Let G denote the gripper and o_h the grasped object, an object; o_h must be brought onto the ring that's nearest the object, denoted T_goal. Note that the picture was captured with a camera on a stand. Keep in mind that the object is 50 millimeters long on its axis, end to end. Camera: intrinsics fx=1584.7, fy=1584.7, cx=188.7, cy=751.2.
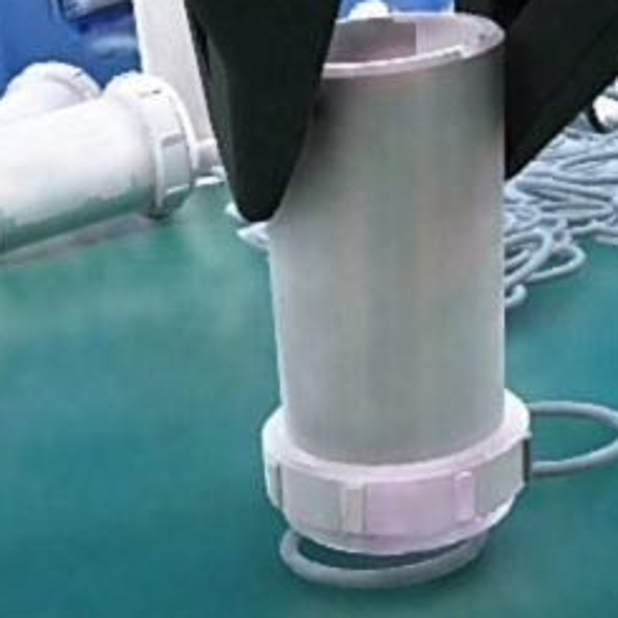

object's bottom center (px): (397, 502)
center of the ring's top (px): (382, 531)
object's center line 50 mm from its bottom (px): (376, 42)
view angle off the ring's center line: 67°
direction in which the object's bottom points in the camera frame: [0.12, 0.82, 0.57]
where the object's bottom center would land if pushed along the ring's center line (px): (399, 528)
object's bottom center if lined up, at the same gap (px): (380, 505)
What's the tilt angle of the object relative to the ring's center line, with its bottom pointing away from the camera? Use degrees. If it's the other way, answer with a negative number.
4
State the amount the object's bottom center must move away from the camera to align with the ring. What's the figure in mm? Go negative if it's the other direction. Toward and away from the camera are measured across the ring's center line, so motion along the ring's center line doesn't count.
-0.5
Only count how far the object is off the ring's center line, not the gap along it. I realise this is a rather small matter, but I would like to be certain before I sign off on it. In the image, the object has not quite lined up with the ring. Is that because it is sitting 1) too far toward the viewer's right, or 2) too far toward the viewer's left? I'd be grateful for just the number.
1
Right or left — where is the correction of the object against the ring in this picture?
Left
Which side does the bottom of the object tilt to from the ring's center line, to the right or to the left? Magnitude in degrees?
left, 1°
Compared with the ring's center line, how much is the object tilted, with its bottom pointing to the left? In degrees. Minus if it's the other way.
1
